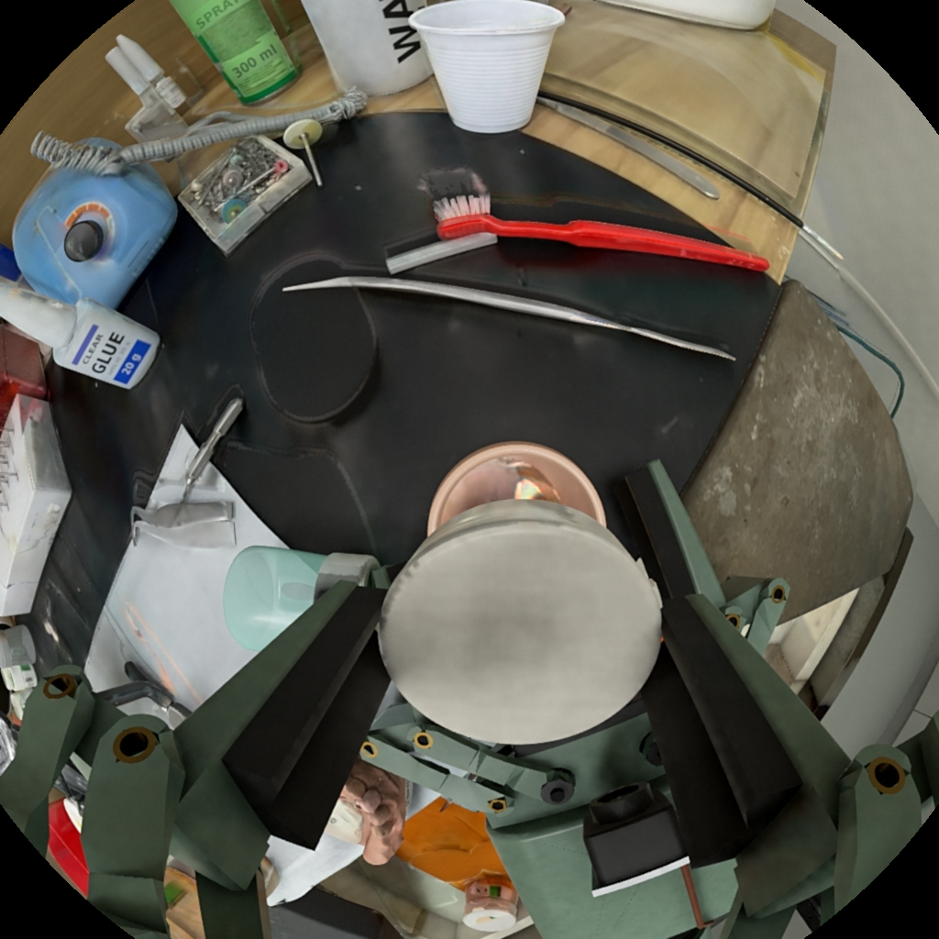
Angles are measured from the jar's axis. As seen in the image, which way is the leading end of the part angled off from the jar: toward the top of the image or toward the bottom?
top
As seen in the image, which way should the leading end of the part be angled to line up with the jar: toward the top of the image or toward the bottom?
bottom
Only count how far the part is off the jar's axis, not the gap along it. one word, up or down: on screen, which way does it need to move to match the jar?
up
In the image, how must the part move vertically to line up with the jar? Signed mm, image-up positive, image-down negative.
+17.4 mm
